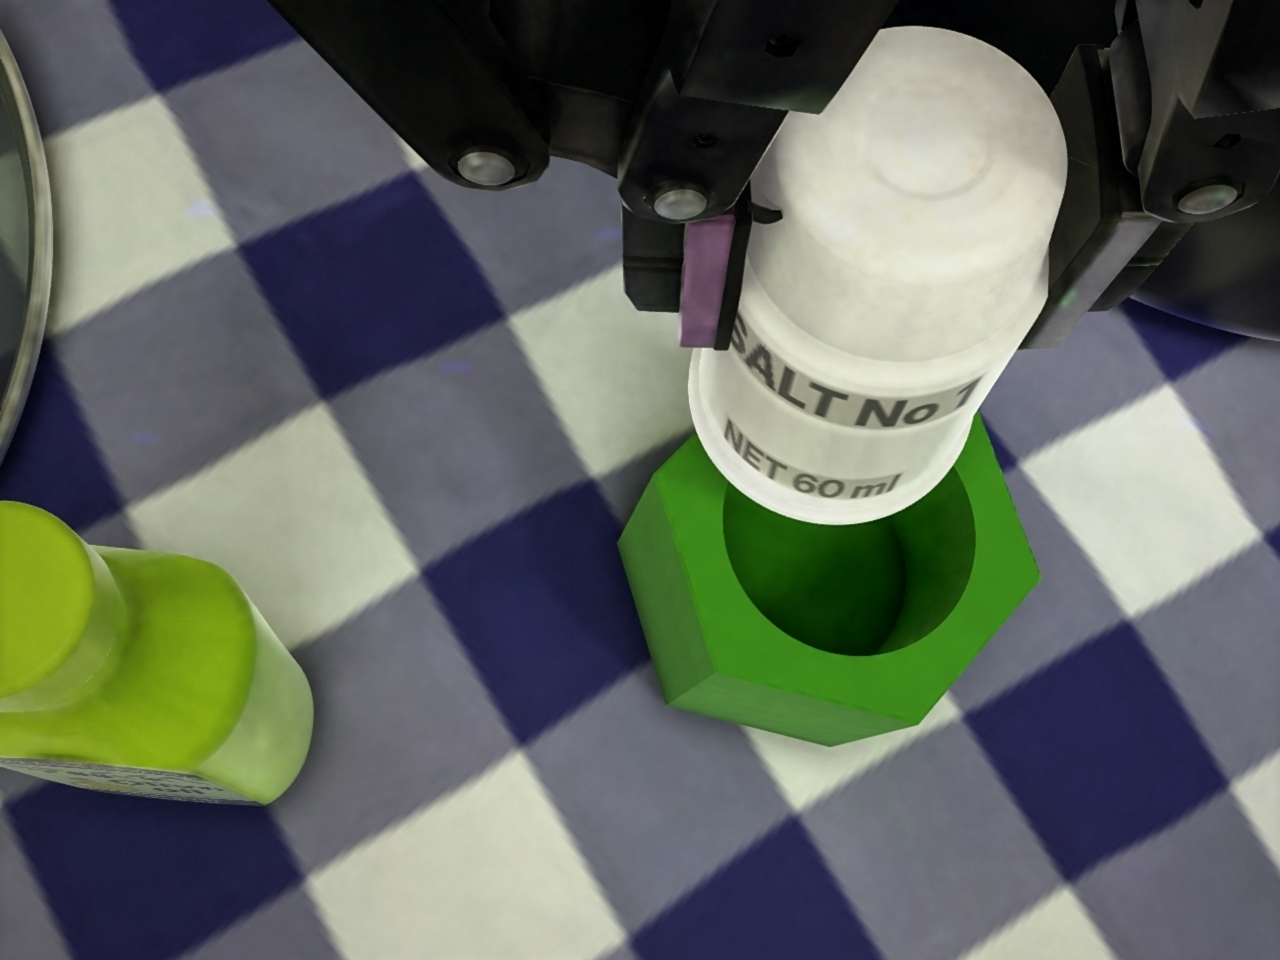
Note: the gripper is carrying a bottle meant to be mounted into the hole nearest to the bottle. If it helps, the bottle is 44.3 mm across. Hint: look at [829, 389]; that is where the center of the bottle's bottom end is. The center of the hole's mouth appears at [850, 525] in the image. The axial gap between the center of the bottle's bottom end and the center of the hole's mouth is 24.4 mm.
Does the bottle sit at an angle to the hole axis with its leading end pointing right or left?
Right

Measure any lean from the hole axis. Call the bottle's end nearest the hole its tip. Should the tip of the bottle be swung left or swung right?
It should be swung left.

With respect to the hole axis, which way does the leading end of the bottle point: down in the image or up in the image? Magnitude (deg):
1.5° down

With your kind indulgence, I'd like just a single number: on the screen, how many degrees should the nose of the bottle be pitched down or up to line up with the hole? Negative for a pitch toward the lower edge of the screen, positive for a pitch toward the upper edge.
+1.5°

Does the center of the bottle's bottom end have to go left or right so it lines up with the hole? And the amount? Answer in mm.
10 mm right

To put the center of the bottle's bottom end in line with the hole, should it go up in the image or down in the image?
Down

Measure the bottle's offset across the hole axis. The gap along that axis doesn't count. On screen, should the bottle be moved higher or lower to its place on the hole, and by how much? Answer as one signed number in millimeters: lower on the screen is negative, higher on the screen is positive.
-16 mm
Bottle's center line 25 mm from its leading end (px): [855, 321]
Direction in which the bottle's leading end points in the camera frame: [0.00, 0.30, 0.95]
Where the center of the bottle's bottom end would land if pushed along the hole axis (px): [790, 437]
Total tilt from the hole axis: 8.1°
